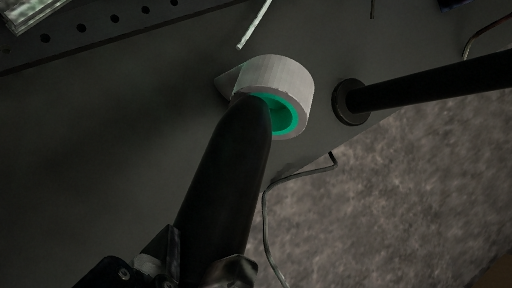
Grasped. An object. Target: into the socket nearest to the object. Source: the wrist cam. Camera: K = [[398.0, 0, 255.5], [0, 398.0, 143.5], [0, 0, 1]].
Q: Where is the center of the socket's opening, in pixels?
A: (267, 115)
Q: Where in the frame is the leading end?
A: (252, 108)
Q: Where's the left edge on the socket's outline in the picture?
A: (242, 107)
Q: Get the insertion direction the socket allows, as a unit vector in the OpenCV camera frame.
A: [0.24, -0.78, 0.58]
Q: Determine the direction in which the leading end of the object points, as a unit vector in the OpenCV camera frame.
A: [0.20, -0.66, 0.73]
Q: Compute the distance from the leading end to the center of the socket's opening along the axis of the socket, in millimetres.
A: 4 mm
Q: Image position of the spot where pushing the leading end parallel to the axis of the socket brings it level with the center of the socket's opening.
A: (254, 104)
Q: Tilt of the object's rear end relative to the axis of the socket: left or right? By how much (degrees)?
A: 0°
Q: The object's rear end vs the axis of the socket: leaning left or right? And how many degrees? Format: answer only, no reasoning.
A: 0°
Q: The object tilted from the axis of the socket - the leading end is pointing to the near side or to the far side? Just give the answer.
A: far side
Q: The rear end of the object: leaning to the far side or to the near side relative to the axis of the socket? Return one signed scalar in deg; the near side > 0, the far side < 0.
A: 12
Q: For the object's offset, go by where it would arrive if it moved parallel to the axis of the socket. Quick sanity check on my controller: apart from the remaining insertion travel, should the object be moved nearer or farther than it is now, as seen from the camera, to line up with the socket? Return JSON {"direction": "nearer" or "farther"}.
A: {"direction": "farther"}
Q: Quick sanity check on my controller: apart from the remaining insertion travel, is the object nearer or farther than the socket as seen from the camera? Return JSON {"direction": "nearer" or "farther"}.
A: {"direction": "nearer"}
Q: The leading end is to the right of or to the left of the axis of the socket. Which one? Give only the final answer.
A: left
